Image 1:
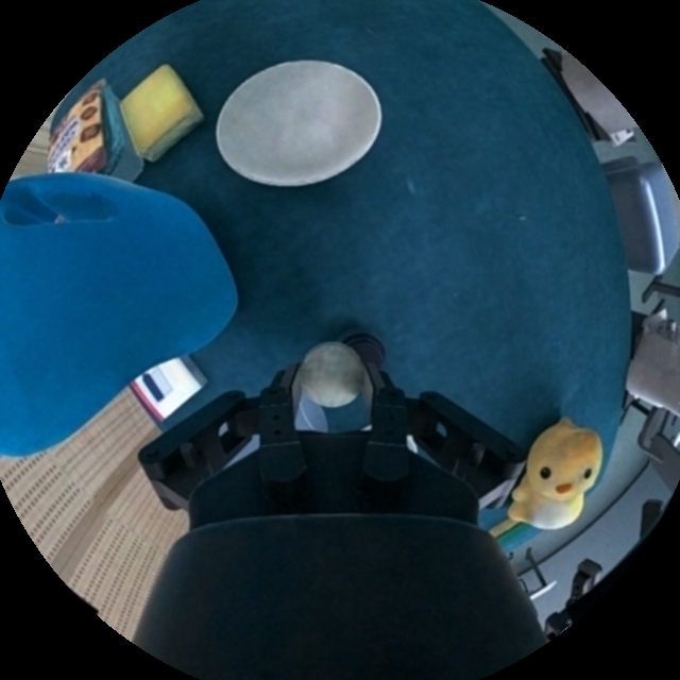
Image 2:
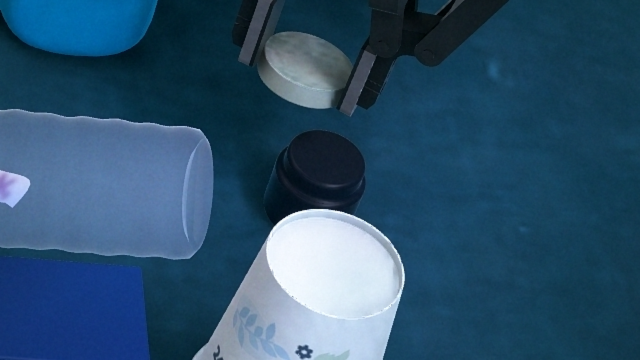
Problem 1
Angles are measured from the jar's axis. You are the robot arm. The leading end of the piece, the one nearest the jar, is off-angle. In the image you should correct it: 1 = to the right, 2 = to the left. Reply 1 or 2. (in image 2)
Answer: 1
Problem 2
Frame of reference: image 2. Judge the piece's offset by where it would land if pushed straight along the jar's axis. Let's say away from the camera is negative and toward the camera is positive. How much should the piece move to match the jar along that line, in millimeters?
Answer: +8 mm
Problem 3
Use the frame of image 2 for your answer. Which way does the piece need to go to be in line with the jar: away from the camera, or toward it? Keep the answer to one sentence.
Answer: It needs to go toward the camera.
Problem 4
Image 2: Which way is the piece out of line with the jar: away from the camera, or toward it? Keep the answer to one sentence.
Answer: It is out of line away from the camera.
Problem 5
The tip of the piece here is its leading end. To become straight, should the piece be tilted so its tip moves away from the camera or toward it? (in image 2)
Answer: It should be tilted so its tip moves away from the camera.
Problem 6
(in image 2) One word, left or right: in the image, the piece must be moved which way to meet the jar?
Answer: right
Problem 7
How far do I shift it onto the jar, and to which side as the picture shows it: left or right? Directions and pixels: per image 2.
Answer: 22 mm to the right
